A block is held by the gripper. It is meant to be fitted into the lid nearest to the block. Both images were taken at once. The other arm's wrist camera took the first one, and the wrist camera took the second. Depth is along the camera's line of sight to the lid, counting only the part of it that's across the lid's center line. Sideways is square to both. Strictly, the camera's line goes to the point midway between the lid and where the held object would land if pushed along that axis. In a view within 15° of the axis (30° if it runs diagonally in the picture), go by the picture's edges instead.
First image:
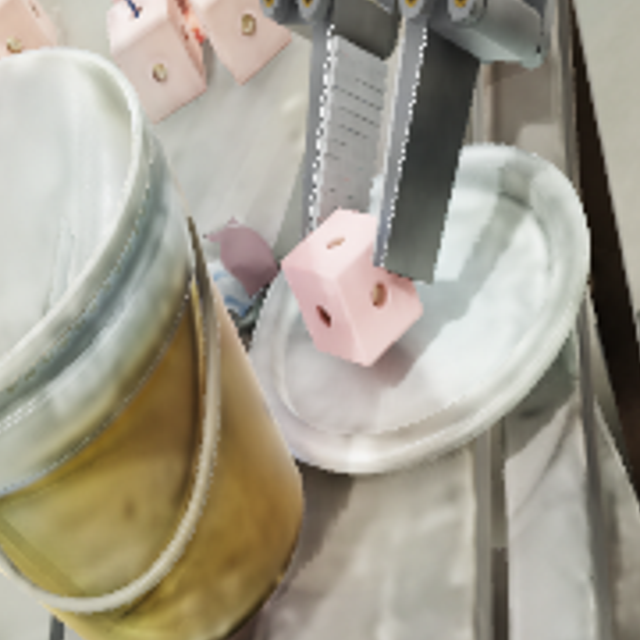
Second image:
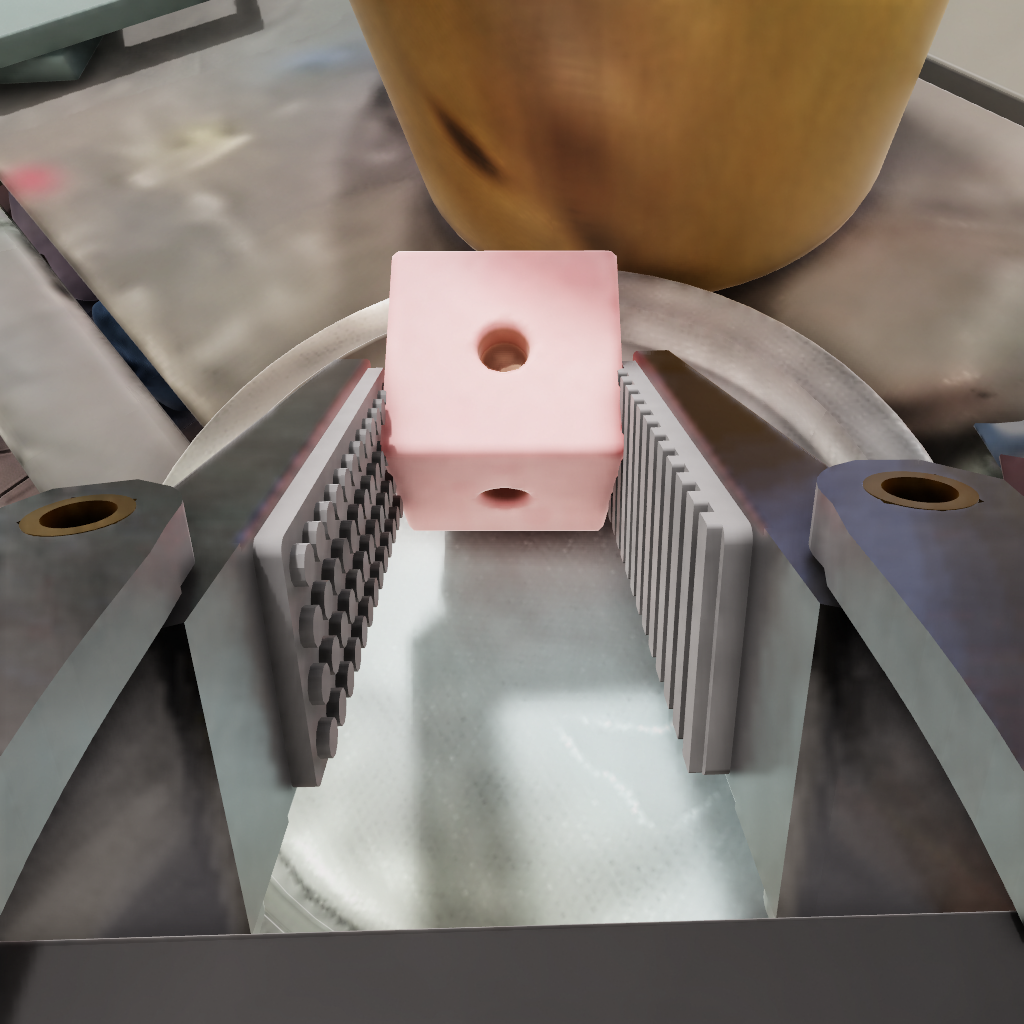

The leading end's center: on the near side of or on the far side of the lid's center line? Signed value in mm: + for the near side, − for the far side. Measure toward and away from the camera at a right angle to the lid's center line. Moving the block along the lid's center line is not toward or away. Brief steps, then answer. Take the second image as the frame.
The second image: leading end at (506,444), lid at (526,575)
The first image: leading end at (369,332), lid at (405,297)
Let g be the gap along the axis, d the offset away from the second image's camera, and s the offset to the right in the second image
s ≈ 0.7 mm
In the second image it looks 20.9 mm out along the axis: 0.44 g + 0.9 d - 0.01 s = 20.9
In the first image it looks -2.8 mm out along the axis: 0.82 g - 0.37 d + 0.44 s = -2.8
Solving: g = 5.5 mm, d = 20.5 mm
Answer: -20.5

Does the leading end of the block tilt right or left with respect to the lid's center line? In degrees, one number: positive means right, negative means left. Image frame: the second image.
-4

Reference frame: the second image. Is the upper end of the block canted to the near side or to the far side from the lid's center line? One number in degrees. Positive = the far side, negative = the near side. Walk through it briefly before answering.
Leading end at (506,444)
20 mm back along its center line: (504,382)
If it were straight, that would be at (491,361)
The difference has a component of 21.5 px to the near side
At about 5.68 px/mm, that's 21.5 / 5.68 = 3.8 mm
Its upper end leans asin(3.8 / 20) = 11° that way, so its leading end points to the far side
Answer: -11

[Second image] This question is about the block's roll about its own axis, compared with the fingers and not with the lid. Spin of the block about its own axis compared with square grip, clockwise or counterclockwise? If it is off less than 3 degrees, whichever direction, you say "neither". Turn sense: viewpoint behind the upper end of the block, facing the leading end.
neither
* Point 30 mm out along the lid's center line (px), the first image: (369,215)
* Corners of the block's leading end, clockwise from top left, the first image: (316,351), (372,298), (425,313), (367,368)
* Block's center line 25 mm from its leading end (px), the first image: (341,255)
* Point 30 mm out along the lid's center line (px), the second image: (505,467)
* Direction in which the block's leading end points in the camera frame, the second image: [0.01, 0.34, 0.94]
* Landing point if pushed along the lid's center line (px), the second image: (509,463)
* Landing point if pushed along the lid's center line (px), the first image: (376,345)
